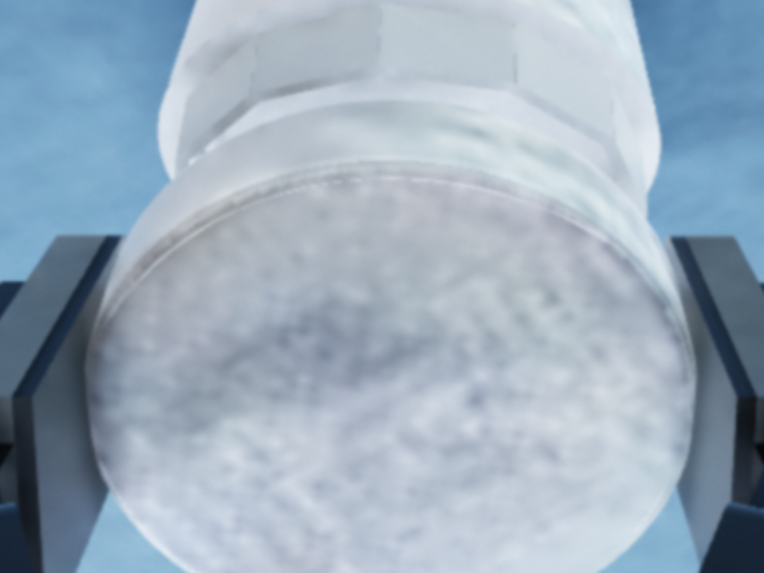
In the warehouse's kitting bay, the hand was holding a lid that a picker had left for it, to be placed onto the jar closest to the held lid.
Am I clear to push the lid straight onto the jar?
No. Swing the lid's tail end 20.2 degrees away from the camera, pivoting on its leading end. Then guide it straight on.
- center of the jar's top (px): (407, 221)
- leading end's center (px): (394, 341)
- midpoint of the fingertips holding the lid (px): (397, 333)
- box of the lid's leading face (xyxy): [105, 94, 680, 548]
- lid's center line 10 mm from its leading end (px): (392, 412)
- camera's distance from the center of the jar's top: 15.5 cm
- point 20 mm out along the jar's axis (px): (399, 394)
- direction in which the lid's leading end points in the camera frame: [-0.01, -0.45, 0.89]
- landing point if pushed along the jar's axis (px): (400, 221)
